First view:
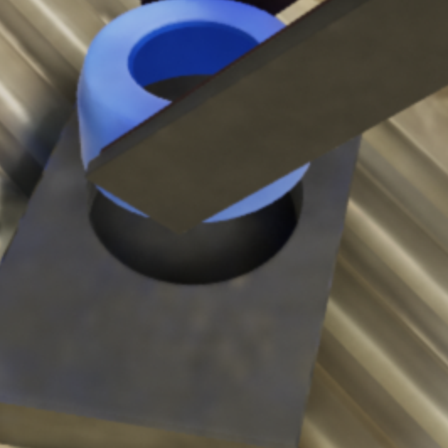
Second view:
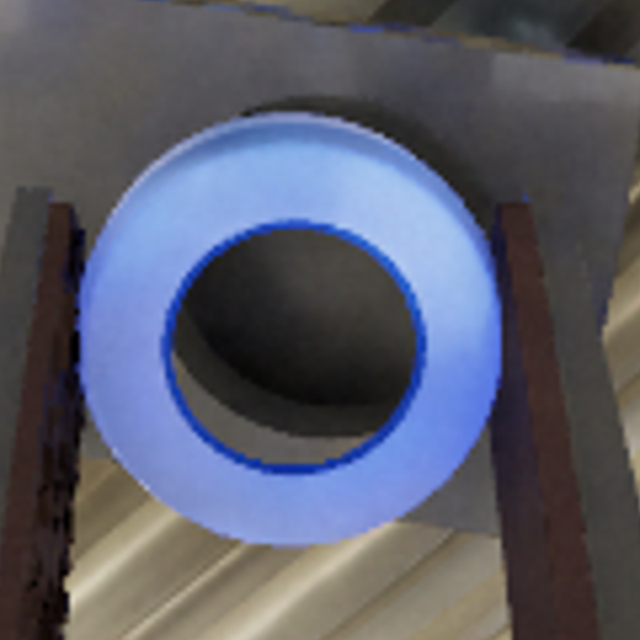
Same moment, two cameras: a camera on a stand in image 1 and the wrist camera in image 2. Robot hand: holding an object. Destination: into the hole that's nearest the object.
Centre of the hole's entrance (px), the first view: (198, 190)
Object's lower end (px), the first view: (201, 140)
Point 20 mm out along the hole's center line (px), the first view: (202, 138)
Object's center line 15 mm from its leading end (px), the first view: (199, 83)
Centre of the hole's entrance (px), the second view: (321, 272)
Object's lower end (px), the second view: (287, 313)
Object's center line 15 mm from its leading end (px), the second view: (292, 339)
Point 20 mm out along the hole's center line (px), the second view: (299, 312)
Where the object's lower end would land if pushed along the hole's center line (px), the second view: (312, 271)
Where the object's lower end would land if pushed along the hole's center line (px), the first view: (197, 194)
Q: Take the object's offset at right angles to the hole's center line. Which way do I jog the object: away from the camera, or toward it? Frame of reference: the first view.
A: away
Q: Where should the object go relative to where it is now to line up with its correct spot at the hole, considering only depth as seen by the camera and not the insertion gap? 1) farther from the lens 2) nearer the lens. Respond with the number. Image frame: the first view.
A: 1
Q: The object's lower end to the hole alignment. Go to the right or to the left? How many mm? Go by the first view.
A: 0.1 mm right
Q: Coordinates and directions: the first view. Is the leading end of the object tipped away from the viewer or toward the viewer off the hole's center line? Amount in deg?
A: 10.6° toward
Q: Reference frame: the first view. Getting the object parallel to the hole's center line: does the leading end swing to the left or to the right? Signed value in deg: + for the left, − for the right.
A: 4.7
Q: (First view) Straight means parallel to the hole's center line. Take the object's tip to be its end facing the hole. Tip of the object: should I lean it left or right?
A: Left.
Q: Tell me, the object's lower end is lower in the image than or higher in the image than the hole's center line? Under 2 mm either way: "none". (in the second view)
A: none
